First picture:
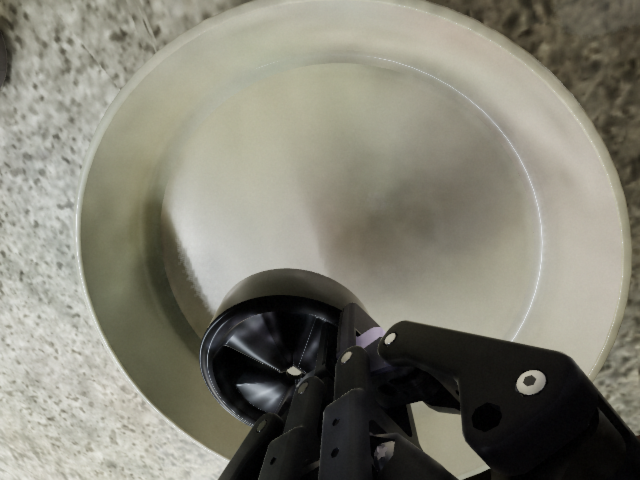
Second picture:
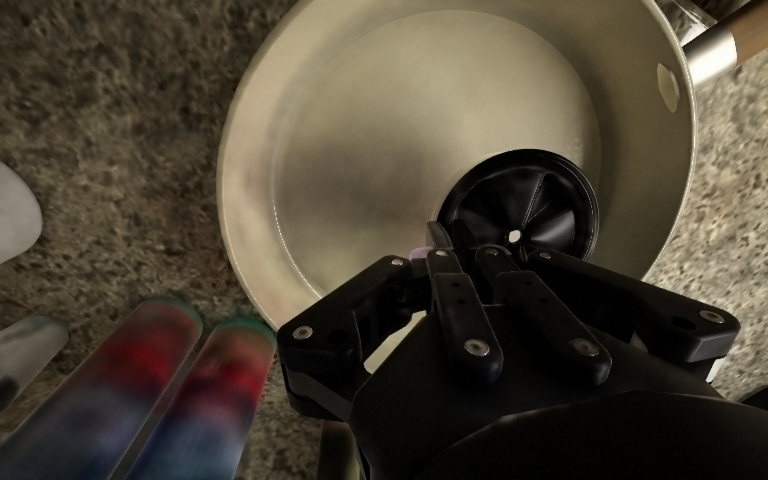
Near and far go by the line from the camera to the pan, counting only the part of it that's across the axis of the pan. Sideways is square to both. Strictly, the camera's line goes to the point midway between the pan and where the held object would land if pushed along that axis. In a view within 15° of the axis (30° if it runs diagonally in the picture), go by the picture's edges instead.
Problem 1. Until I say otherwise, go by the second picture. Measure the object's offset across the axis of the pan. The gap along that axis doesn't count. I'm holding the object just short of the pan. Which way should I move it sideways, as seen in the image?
Left.

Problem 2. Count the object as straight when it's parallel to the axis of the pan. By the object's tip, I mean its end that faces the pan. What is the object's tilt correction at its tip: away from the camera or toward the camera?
The tip needs 4° toward the camera.

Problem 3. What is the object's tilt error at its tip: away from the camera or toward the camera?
The tip is off by 4° away from the camera.
